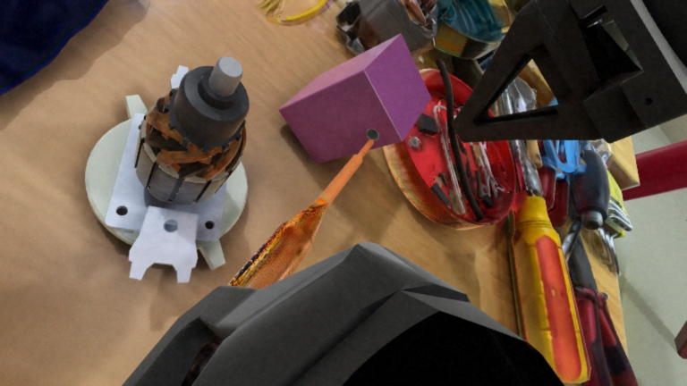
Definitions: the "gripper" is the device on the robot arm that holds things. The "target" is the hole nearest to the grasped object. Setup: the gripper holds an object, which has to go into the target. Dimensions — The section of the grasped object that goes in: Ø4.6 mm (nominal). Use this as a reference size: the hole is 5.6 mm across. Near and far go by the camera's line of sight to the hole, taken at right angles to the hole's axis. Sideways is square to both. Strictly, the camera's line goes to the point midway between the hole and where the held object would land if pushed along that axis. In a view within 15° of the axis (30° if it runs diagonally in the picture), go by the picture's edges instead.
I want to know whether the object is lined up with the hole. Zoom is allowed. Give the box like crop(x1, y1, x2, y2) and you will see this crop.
crop(330, 100, 430, 200)
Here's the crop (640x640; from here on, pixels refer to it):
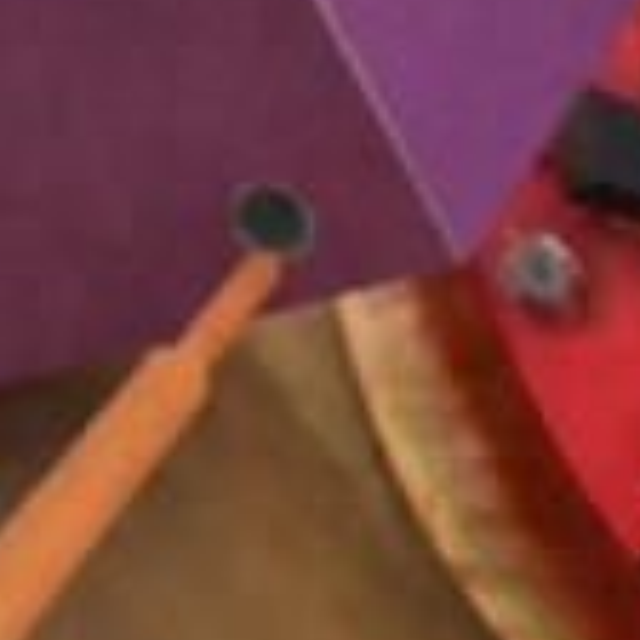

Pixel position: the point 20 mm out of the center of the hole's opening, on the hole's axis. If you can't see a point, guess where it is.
(137, 394)

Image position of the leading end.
(273, 255)

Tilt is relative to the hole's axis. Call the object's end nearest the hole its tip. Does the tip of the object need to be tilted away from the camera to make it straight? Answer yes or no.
no

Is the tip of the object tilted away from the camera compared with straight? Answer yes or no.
yes

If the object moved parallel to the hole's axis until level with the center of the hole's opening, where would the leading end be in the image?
(288, 236)

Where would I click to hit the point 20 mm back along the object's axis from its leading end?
(140, 421)

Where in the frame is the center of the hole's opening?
(272, 220)

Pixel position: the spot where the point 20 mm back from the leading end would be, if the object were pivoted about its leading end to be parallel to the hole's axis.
(137, 433)

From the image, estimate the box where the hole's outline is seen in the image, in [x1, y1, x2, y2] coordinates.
[234, 184, 310, 255]
